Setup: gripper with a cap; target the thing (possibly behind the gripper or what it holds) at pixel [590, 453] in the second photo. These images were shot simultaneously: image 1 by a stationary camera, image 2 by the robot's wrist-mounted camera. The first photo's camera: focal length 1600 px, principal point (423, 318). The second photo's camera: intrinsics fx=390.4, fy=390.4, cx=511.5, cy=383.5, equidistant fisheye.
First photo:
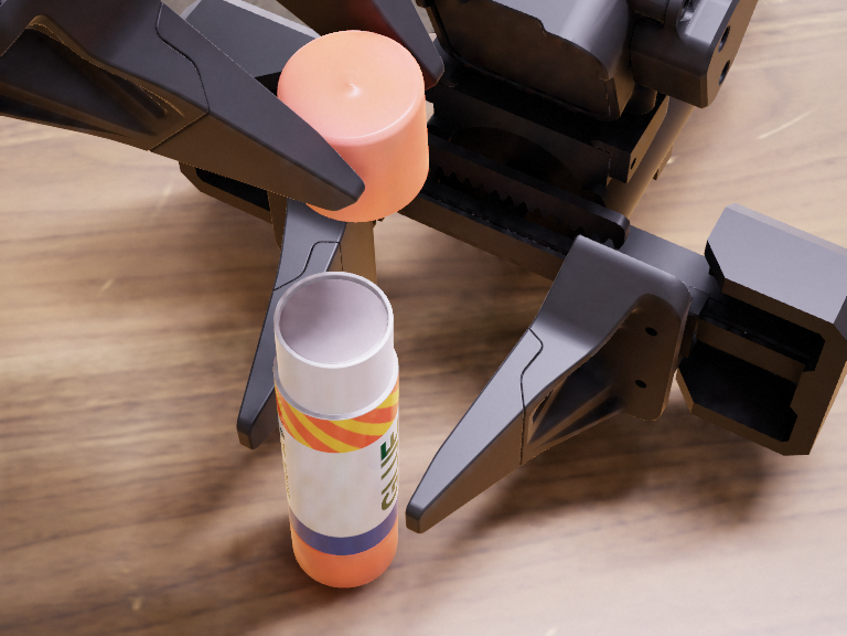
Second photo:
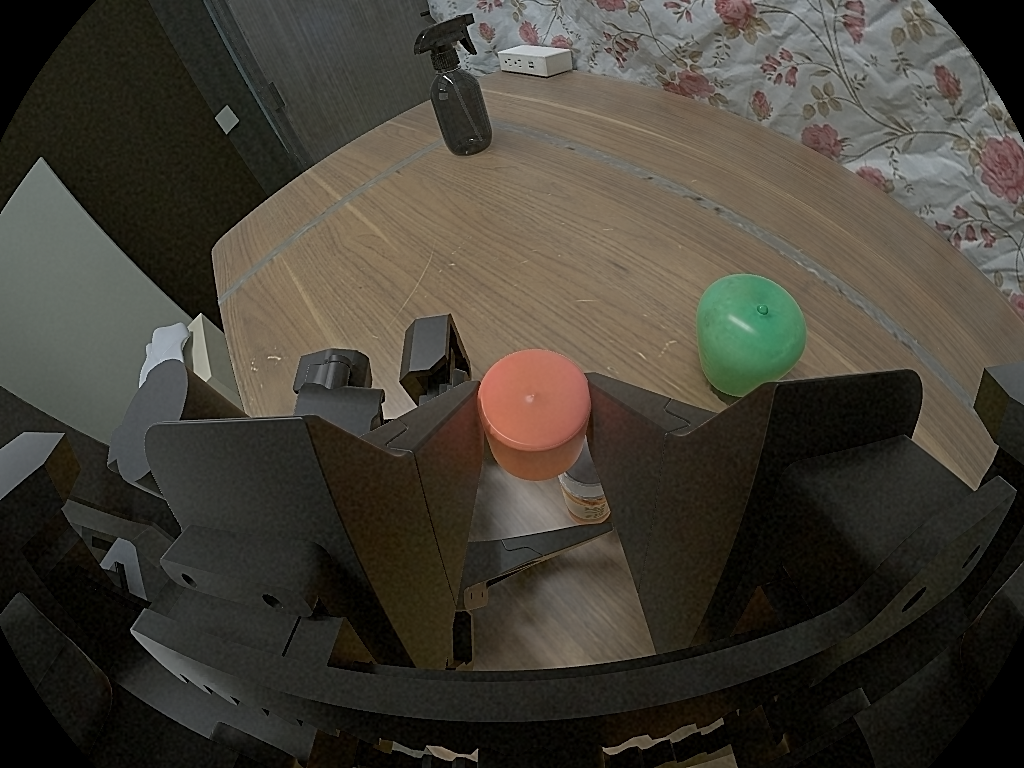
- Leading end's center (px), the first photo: (359, 164)
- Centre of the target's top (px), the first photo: (333, 318)
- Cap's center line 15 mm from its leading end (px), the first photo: (353, 117)
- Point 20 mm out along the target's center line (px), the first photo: (330, 258)
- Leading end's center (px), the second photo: (536, 435)
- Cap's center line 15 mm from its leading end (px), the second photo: (535, 413)
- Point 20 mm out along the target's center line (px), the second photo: (590, 433)
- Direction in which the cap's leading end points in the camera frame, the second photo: [0.08, 0.49, 0.87]
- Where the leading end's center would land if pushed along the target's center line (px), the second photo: (547, 465)
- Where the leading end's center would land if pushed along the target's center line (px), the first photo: (361, 260)
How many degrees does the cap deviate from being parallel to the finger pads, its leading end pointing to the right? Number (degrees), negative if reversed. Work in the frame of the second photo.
1
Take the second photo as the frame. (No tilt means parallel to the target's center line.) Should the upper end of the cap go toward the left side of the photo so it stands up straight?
Yes
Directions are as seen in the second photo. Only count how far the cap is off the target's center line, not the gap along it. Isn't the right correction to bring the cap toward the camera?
No
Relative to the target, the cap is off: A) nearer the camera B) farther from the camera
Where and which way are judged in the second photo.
A
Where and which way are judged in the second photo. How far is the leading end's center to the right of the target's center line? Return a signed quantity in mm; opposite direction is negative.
-16.1
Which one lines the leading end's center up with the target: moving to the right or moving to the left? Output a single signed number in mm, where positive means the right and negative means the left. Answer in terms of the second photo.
16.1
